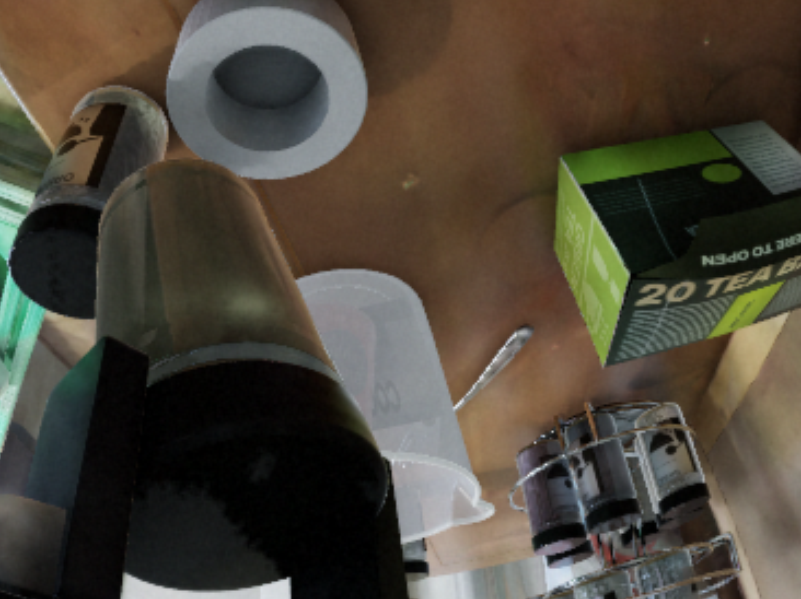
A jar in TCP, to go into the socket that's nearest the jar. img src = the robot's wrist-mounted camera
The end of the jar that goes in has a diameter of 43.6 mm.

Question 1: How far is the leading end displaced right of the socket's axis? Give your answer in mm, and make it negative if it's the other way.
-22.1

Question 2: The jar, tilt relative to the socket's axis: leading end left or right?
Left

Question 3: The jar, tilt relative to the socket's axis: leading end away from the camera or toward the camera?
Away

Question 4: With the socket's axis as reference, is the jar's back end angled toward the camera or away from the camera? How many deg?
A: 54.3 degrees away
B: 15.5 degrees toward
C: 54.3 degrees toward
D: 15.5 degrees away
B
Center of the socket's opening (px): (266, 101)
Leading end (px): (181, 231)
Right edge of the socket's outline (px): (328, 107)
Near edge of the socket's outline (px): (274, 45)
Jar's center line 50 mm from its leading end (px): (206, 355)
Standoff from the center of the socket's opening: 68.3 mm
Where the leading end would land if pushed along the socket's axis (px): (203, 97)
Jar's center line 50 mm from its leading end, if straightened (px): (157, 396)
